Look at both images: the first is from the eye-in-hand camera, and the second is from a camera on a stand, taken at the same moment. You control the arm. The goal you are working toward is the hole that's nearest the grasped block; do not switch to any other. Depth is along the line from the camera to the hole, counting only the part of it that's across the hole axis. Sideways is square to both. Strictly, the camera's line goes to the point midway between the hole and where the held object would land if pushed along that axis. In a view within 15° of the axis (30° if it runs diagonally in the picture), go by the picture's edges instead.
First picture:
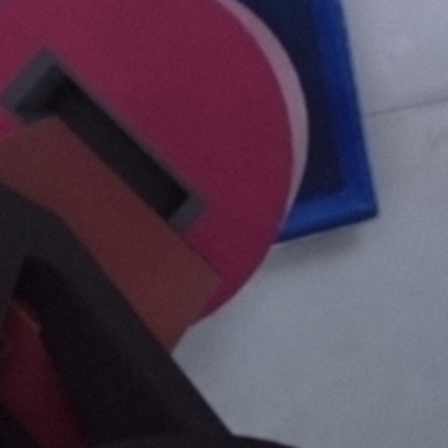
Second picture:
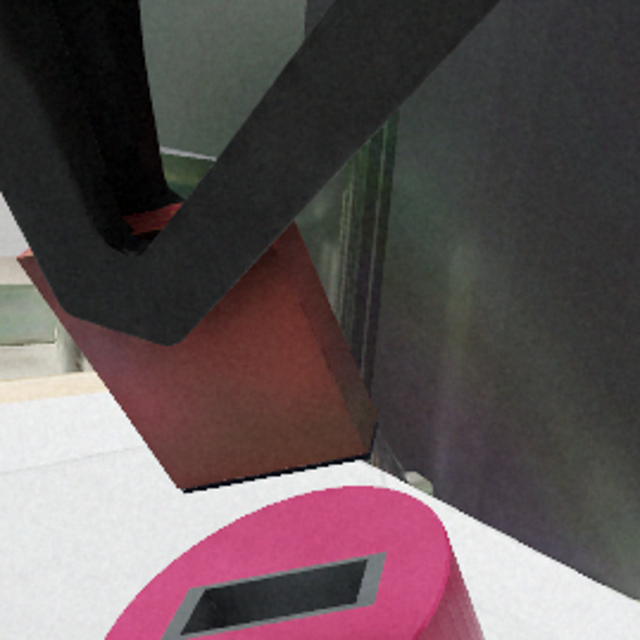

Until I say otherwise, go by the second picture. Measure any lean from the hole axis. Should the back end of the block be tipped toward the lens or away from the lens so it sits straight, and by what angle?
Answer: Away from the lens, 5.1°

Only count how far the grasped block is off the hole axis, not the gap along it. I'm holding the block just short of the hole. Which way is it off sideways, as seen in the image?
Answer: Right.

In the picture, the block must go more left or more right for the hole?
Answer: More left

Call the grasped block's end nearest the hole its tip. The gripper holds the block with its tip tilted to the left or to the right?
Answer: The tip is tilted to the right.

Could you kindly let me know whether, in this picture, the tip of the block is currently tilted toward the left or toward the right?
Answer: The tip is tilted toward the right.
